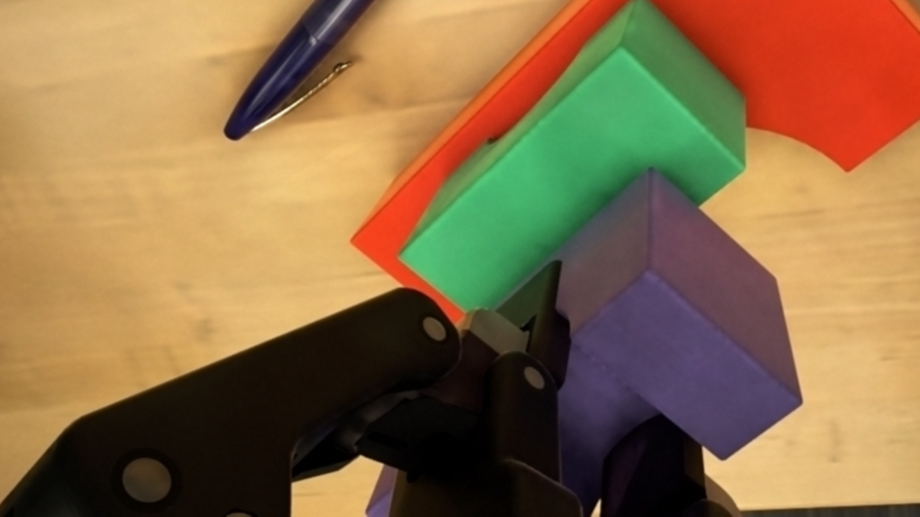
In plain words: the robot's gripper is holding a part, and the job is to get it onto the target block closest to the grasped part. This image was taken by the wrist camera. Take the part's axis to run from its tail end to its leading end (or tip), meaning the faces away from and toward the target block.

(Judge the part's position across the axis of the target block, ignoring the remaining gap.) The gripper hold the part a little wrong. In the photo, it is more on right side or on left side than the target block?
Right side
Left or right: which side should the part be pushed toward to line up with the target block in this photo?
left
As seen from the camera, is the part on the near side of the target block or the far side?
far
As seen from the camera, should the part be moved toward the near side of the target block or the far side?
near
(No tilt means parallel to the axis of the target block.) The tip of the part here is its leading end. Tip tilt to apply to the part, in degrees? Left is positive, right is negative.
-2.6°
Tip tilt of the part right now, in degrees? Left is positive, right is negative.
+2.6°
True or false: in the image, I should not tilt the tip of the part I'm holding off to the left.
True
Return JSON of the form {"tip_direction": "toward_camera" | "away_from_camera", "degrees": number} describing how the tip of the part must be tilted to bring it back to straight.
{"tip_direction": "toward_camera", "degrees": 5.0}
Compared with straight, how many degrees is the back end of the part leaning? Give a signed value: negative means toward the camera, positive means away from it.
-5.0°
